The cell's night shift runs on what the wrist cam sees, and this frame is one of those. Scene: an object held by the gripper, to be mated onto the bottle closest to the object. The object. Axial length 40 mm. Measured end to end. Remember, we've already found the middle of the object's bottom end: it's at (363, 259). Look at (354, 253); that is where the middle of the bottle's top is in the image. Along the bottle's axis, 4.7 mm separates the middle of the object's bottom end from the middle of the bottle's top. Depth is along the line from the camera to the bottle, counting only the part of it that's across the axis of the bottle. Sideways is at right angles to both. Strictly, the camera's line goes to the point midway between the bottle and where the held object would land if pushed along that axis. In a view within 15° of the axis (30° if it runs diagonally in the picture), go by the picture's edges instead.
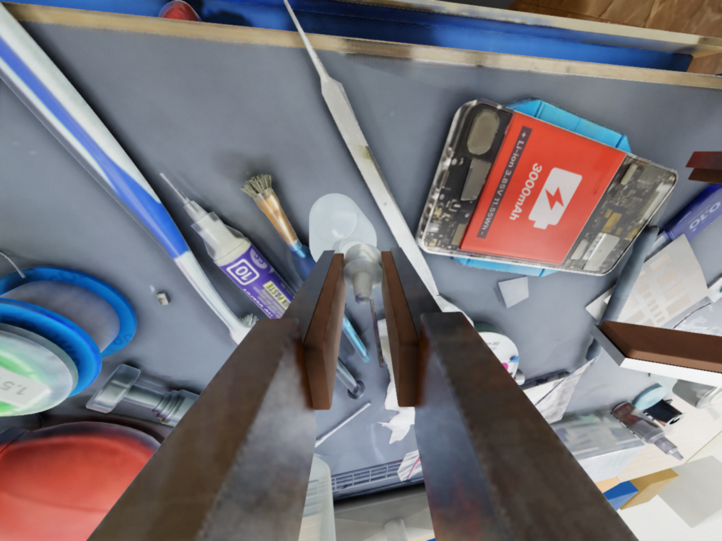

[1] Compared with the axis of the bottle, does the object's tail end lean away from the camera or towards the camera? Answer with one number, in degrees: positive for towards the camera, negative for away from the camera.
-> -4

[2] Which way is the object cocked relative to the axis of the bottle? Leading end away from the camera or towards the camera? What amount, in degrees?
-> Towards, 4 degrees

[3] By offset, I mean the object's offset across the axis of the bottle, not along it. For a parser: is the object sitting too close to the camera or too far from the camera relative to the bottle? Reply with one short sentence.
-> It is too far from the camera.

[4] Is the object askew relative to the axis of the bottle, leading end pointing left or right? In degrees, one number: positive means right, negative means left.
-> +15

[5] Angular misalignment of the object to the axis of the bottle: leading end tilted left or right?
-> Right
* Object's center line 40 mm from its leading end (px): (360, 364)
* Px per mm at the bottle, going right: 2.8
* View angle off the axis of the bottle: 25 degrees
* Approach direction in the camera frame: [-0.20, -0.45, 0.87]
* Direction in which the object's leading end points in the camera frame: [0.02, -0.59, 0.81]
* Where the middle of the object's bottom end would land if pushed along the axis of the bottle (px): (360, 254)
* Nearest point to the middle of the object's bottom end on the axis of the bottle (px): (356, 259)
